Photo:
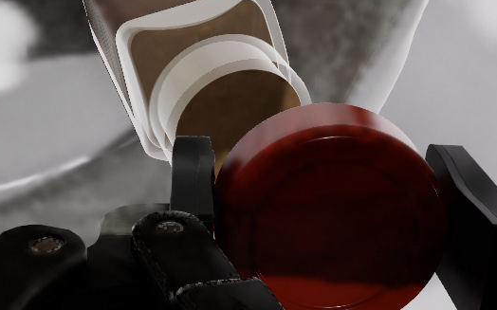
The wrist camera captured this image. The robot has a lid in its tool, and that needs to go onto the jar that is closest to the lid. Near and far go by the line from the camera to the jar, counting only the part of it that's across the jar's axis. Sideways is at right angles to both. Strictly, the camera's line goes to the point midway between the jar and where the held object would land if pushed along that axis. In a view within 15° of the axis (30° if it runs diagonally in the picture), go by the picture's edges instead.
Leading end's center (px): (319, 204)
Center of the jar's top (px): (240, 129)
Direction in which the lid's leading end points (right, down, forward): [-0.01, -0.34, 0.94]
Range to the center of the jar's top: 19.6 cm
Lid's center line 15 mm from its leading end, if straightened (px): (352, 250)
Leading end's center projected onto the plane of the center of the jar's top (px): (255, 115)
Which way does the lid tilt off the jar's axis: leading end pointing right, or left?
Right
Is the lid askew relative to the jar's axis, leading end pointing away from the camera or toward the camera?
Away
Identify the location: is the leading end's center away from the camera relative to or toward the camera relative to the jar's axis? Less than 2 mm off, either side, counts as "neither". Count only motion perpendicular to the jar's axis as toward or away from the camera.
neither
